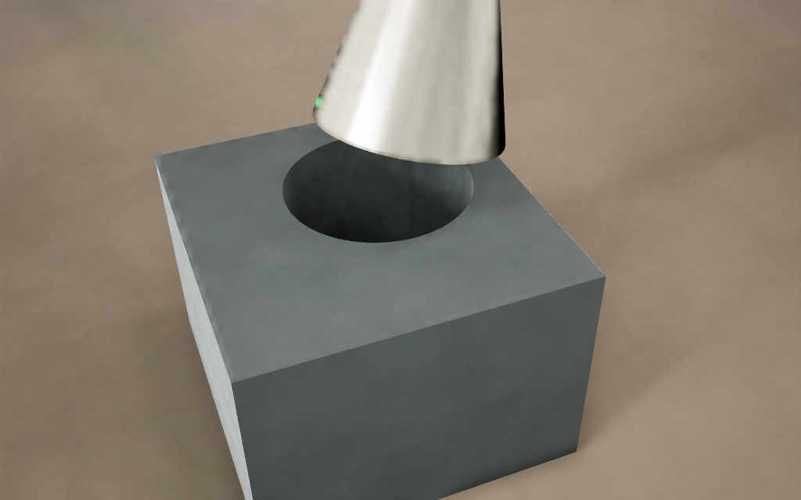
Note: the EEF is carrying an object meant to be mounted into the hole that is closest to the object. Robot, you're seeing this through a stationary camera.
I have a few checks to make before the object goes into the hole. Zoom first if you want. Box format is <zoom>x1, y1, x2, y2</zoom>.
<zoom>150, 0, 600, 450</zoom>
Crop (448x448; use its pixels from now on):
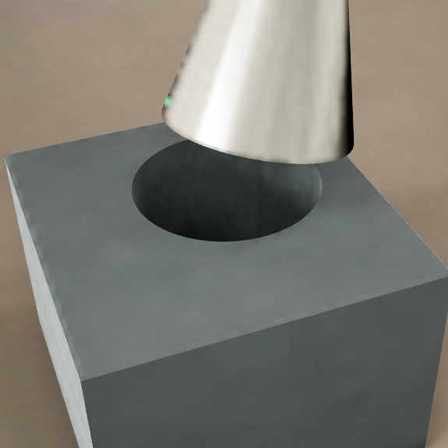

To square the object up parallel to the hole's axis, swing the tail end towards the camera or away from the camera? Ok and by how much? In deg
13° towards

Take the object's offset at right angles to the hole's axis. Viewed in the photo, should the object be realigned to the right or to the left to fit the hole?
Left

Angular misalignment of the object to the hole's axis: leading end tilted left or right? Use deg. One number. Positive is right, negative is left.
-11

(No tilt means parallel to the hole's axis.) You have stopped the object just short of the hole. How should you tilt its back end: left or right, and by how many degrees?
Left, 11°

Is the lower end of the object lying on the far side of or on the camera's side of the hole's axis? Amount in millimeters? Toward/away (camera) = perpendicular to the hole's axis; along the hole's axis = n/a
3.5 mm to the camera's side

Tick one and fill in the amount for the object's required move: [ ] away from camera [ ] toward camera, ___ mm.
Away from camera, 3.5 mm

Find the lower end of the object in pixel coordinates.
(257, 128)

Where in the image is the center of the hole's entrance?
(226, 183)

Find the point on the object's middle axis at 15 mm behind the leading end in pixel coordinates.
(271, 56)

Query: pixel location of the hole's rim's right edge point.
(321, 181)

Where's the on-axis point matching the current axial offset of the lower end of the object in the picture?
(224, 120)

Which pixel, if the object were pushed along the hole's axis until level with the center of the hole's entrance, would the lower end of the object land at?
(258, 191)
